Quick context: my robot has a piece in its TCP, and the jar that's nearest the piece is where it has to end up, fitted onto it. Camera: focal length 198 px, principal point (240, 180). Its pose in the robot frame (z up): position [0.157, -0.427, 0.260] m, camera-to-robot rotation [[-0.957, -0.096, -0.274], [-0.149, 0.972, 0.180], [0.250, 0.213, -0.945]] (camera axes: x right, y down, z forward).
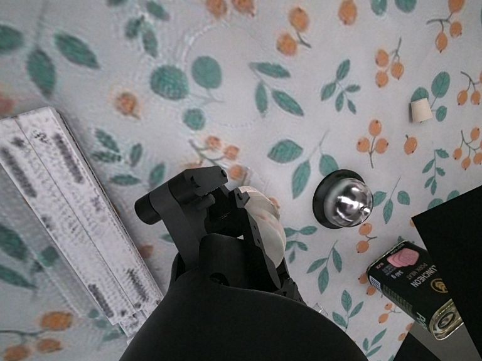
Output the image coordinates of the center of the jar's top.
(257, 221)

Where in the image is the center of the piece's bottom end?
(251, 236)

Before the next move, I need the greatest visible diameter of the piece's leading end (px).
69

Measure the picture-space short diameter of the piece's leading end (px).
55

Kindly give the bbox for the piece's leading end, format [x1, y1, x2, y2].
[220, 205, 286, 264]

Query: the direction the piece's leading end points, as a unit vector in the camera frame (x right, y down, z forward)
[0.30, -0.32, 0.90]

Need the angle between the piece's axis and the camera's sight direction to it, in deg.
37

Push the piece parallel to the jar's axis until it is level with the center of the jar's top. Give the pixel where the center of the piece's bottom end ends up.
(241, 220)

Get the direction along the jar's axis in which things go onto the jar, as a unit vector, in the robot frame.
[0.00, 0.00, -1.00]

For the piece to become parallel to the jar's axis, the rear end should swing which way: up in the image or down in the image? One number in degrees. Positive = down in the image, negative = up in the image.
-6

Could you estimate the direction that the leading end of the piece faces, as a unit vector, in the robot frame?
[-0.51, -0.19, -0.84]

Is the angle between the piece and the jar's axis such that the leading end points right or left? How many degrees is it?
32 degrees right

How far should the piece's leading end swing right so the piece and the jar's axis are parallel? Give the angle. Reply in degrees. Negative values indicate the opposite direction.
-32

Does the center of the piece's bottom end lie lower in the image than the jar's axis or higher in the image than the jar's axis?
Higher

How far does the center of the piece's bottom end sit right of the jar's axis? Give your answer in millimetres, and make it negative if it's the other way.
-15.6

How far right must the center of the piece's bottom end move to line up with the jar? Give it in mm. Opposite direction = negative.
15.6

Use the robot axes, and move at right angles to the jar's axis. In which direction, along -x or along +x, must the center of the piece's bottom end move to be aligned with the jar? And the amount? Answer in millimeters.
15.9 mm -x
